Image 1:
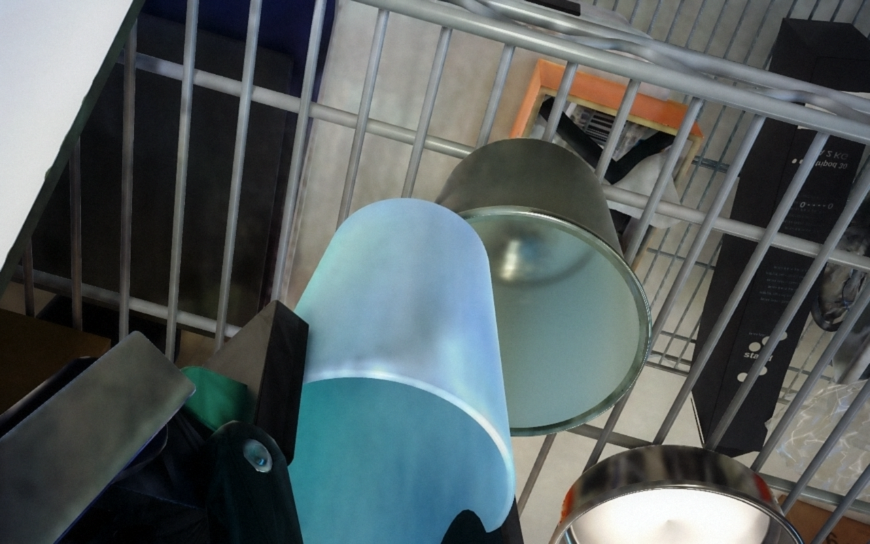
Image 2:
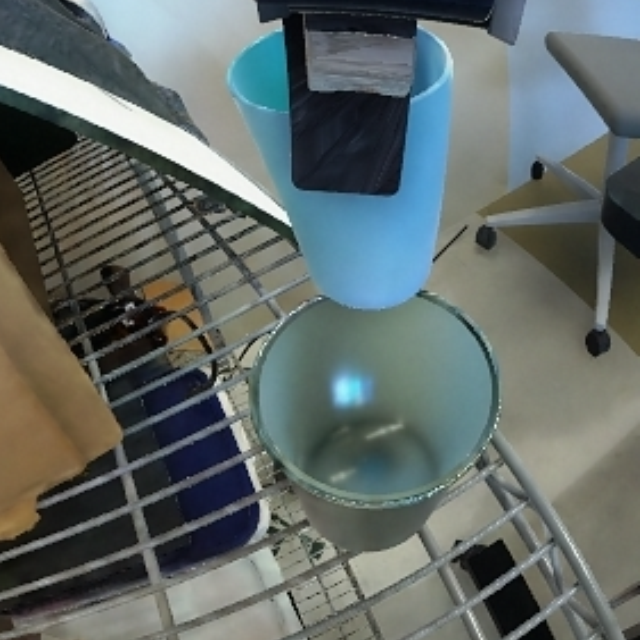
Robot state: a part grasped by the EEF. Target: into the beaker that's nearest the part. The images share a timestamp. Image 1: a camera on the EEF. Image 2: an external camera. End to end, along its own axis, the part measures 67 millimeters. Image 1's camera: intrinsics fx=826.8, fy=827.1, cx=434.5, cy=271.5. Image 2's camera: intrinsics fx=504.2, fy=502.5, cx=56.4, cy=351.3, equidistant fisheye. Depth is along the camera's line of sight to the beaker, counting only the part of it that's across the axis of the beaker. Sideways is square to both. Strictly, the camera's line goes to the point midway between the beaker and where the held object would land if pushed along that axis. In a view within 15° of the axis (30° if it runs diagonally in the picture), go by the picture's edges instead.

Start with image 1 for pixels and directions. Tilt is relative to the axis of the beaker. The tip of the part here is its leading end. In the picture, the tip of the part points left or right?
left
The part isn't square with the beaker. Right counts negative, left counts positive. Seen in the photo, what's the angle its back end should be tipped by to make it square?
4.8°
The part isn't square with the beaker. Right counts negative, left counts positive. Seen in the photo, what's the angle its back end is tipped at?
-4.8°
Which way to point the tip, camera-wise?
Away from the camera.
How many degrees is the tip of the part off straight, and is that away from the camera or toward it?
2.3°, toward the camera
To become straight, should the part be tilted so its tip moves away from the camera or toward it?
It should be tilted so its tip moves away from the camera.
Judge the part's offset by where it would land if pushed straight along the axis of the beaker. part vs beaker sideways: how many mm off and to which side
28 mm, left
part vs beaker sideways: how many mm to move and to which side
28 mm, right
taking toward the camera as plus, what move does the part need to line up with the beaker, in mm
-22 mm
